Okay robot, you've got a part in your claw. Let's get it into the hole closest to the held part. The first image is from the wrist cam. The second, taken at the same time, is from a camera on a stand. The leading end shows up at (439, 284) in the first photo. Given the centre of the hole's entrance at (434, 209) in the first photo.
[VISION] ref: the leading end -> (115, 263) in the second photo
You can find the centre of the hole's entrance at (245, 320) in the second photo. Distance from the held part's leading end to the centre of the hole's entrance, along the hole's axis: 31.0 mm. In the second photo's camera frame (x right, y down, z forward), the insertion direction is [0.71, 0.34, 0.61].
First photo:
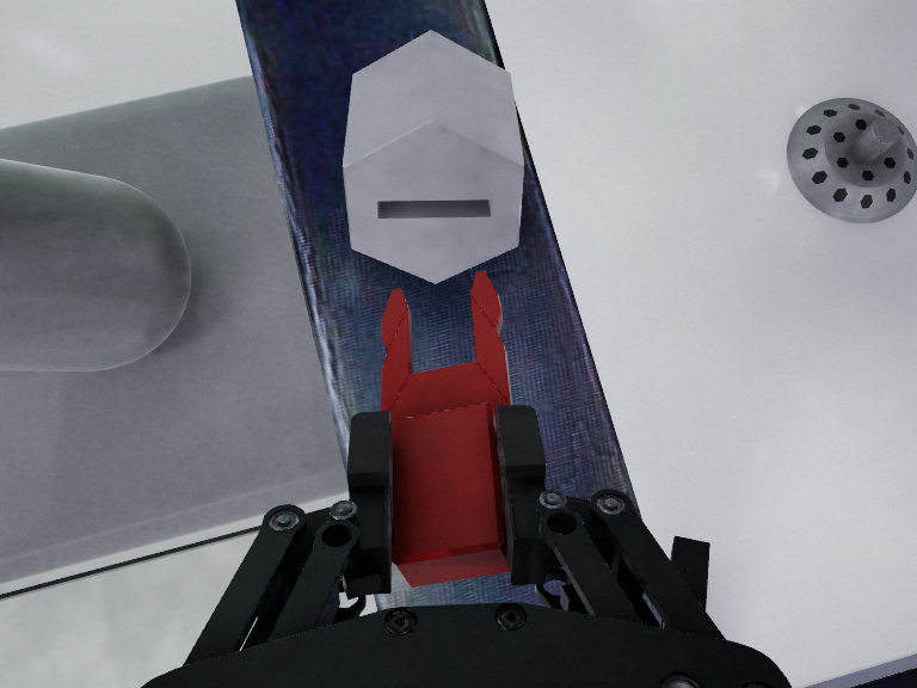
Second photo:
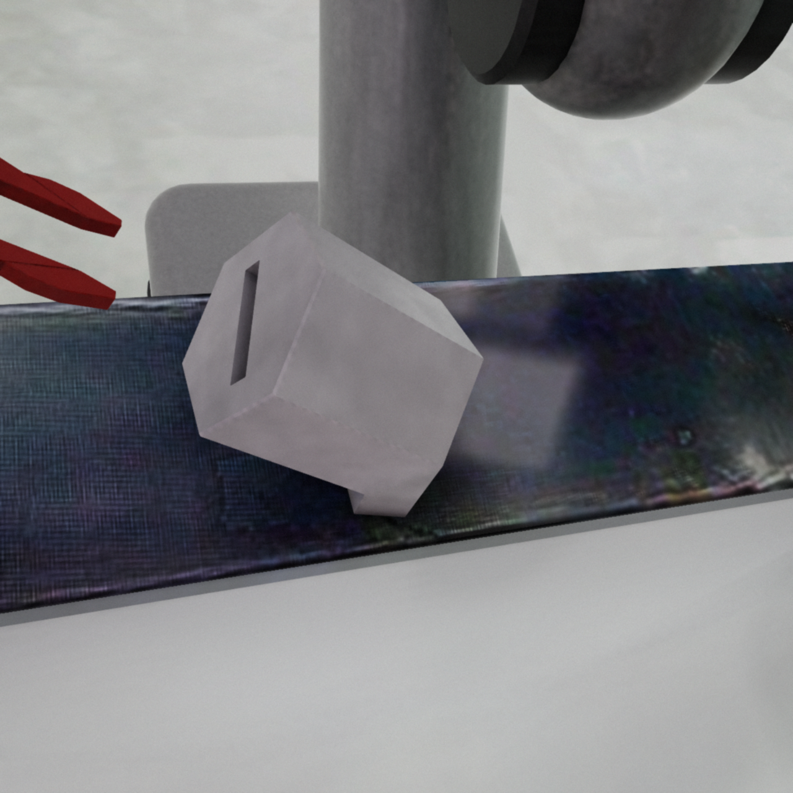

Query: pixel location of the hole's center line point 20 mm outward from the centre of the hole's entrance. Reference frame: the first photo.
(435, 255)
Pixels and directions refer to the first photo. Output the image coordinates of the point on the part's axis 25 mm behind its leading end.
(443, 361)
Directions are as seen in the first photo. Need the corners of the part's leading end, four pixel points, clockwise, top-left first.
(390, 289), (486, 269), (489, 279), (394, 299)
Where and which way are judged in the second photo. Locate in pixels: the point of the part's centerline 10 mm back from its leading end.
(64, 242)
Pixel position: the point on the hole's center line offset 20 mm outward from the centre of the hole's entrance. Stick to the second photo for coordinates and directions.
(165, 282)
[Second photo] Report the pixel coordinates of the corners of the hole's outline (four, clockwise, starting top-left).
(245, 270), (259, 259), (245, 376), (230, 386)
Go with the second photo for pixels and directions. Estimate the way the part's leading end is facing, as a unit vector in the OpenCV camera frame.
[0.76, 0.30, 0.58]
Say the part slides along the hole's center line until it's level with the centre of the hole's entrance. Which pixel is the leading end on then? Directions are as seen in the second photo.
(244, 324)
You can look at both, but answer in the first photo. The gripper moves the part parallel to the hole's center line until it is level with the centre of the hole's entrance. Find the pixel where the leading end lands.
(437, 209)
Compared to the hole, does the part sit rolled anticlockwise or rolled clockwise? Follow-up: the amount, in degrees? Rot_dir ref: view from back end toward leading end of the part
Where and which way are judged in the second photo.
15° anticlockwise
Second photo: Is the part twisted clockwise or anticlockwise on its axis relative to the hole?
Anticlockwise
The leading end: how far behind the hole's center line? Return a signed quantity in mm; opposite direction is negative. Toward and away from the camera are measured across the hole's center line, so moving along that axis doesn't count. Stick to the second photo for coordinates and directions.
0
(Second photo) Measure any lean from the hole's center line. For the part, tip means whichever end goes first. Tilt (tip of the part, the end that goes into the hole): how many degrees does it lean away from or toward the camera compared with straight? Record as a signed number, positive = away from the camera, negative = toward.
-2°
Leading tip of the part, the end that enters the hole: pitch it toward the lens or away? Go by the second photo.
Away
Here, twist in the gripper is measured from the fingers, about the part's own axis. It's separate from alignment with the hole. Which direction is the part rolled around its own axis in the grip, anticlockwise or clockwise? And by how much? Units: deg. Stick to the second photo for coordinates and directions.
15° anticlockwise
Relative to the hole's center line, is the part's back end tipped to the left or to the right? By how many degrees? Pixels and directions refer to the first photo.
1° right
